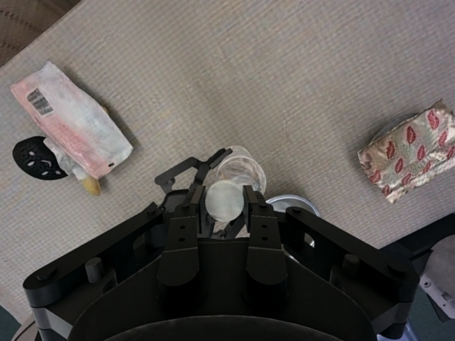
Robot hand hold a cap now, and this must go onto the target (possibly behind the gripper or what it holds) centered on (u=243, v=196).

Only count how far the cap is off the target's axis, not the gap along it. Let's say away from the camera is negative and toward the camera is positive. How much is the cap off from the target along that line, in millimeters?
+3.4 mm
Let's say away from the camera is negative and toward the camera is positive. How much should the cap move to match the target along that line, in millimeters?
-3.4 mm
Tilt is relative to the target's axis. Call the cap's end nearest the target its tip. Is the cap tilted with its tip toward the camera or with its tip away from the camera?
It's tilted 8° with its tip away from the camera.
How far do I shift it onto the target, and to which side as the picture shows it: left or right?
16.2 mm to the right
